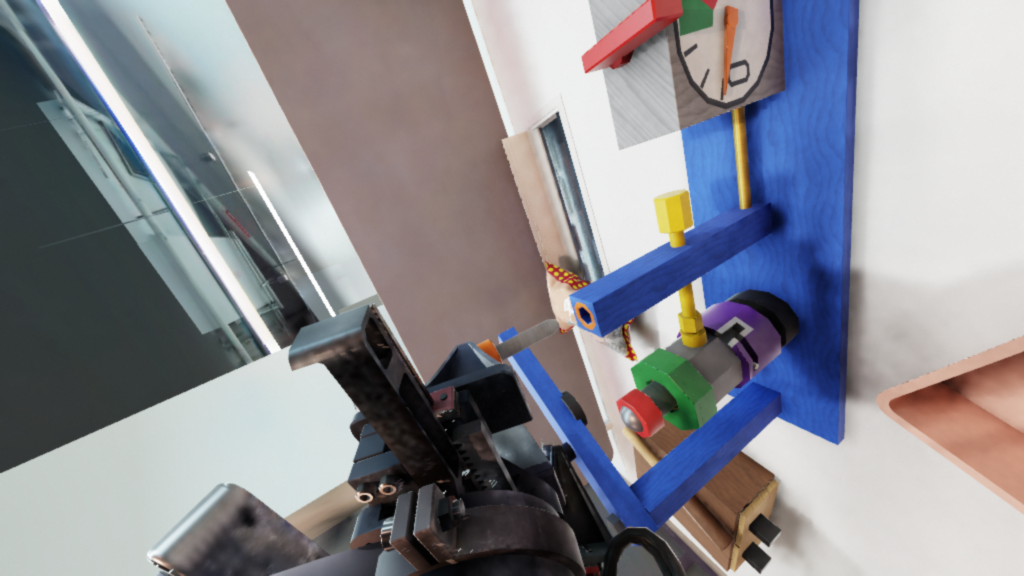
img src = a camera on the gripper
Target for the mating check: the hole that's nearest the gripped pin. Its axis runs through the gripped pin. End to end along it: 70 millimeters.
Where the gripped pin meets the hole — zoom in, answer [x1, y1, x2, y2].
[500, 230, 630, 360]
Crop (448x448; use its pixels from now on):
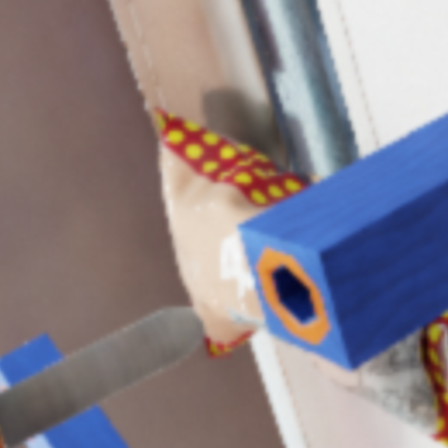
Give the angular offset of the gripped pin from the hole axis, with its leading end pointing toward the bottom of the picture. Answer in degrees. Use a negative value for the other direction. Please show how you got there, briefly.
Leading end at [196, 322]
30 mm back along its center line: [58, 393]
If it were straight, that would be at [62, 398]
The difference has a component of 6.2 px toward the top of the picture
At about 5.61 px/mm, that's 6.2 / 5.61 = 1.1 mm
Its tail end leans asin(1.1 / 30) = 2° that way, so its leading end points toward the bottom of the picture
So: +2
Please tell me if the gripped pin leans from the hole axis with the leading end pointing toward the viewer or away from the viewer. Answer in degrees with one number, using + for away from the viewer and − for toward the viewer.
-2
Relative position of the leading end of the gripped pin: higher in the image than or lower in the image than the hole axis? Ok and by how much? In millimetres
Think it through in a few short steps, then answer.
Leading end at [196, 322], hole at [291, 296]
Gap along the axis ≈ 21.1 mm
Pushed straight in, it lands at [283, 272]
Its miss has a component of 24.1 px toward the top of the picture
Scale that way ≈ 5.19 px/mm
Offset = 24.1 / 5.19 = 4.6 mm
So: Higher, 4.6 mm
